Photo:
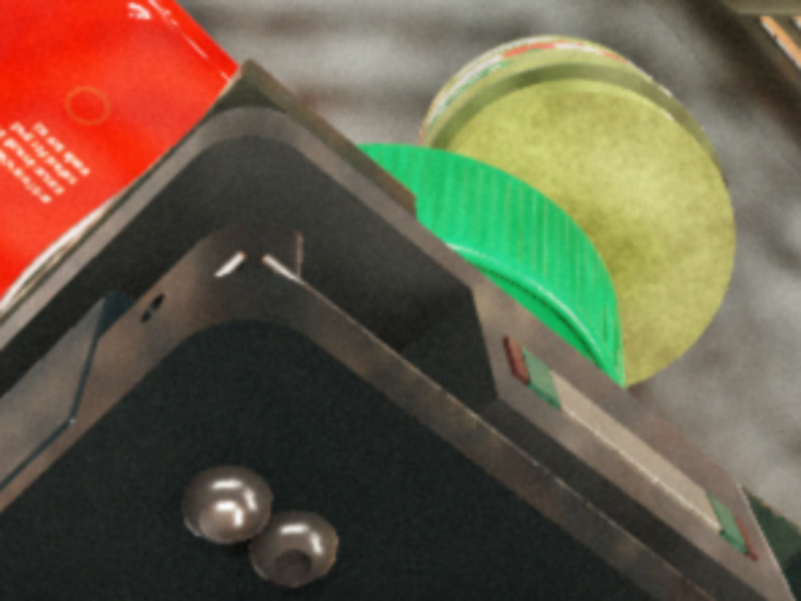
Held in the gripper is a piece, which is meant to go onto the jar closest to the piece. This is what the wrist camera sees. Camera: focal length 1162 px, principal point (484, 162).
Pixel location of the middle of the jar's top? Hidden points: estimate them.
(578, 247)

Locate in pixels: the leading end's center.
(394, 332)

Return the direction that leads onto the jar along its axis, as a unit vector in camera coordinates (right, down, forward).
[-0.03, -0.20, 0.98]

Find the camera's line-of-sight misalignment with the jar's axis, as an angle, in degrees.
17 degrees

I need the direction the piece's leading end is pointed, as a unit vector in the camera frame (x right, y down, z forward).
[0.02, -0.54, 0.84]

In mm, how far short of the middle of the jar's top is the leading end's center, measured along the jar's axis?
47.2 mm

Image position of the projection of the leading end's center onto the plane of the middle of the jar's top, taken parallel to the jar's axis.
(405, 246)

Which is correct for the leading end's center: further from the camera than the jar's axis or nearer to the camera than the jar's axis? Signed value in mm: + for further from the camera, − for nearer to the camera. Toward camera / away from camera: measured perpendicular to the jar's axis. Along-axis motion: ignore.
-4.9

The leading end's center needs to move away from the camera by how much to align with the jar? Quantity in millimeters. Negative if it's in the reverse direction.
+4.9

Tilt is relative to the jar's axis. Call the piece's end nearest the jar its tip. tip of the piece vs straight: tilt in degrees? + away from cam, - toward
-21°

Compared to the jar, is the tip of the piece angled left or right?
Right.
